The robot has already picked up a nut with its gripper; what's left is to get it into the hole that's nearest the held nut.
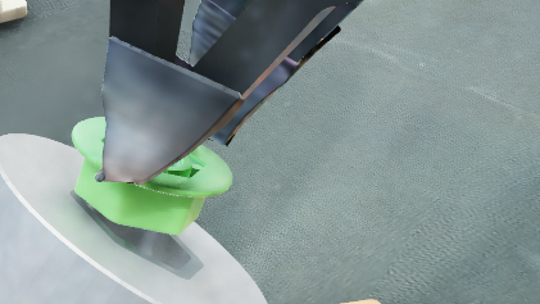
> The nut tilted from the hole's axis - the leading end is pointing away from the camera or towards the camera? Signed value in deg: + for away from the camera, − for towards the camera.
8
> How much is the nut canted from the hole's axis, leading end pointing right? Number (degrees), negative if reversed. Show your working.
Leading end at [136, 204]
10 mm back along its center line: [151, 162]
If it were straight, that would be at [163, 166]
The difference has a component of 12.7 px left
At about 4.8 px/mm, that's 12.7 / 4.8 = 2.6 mm
Its back end leans asin(2.6 / 10) = 15° that way, so its leading end points right
Answer: 15
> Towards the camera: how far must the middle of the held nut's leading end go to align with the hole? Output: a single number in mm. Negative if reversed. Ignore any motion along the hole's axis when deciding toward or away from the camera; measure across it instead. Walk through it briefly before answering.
Leading end at [136, 204], hole at [138, 229]
Gap along the axis ≈ 5.9 mm
Pushed straight in, it lands at [121, 226]
Its miss has a component of 7.1 px towards the camera
Scale that way ≈ 1.31 px/mm
Offset = 7.1 / 1.31 = 5.4 mm
Answer: -5.4
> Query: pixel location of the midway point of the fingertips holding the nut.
[148, 167]
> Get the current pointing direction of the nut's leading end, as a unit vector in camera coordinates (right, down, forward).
[-0.35, 0.90, 0.27]
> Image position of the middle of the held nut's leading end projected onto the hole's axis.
[154, 208]
